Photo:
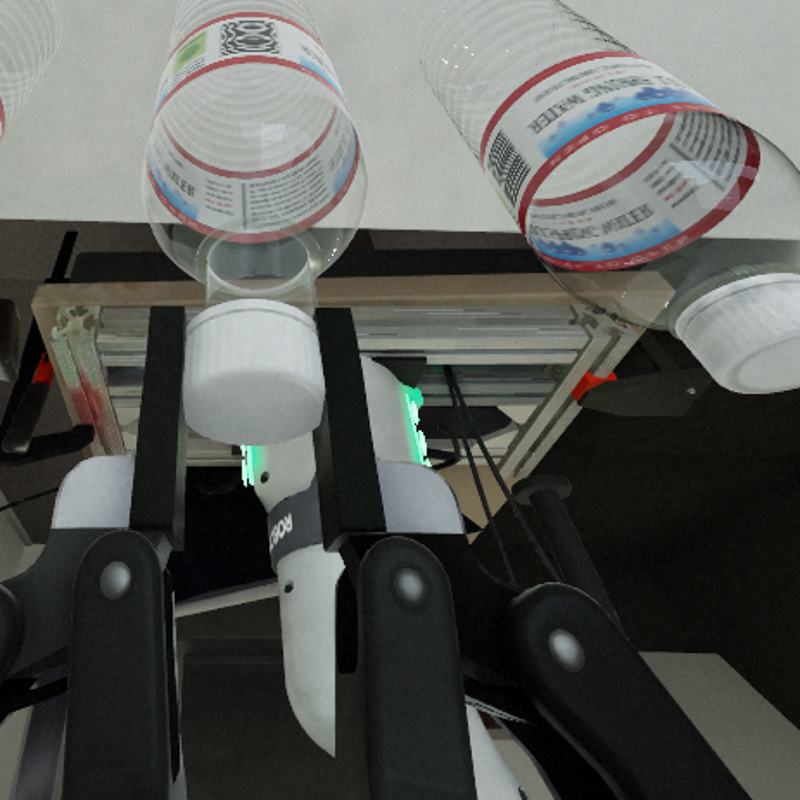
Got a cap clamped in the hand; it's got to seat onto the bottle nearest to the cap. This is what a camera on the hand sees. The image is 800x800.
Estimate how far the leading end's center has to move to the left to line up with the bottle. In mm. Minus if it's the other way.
-2

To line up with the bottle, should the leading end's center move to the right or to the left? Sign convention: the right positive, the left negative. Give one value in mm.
2

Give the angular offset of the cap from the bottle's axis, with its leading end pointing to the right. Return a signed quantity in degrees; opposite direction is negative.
0

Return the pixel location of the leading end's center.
[251, 344]

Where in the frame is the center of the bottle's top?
[258, 267]

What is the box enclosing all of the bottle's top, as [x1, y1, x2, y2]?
[195, 219, 322, 306]

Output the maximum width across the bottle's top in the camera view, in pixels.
127 px

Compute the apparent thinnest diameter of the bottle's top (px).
87 px

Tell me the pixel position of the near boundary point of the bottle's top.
[256, 219]

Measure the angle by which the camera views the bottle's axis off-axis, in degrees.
47 deg

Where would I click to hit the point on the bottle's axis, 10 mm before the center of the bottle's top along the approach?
[260, 300]

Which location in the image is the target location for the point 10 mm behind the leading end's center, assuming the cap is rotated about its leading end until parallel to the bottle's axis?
[253, 389]

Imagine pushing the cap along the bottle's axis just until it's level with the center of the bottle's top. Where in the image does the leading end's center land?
[247, 267]
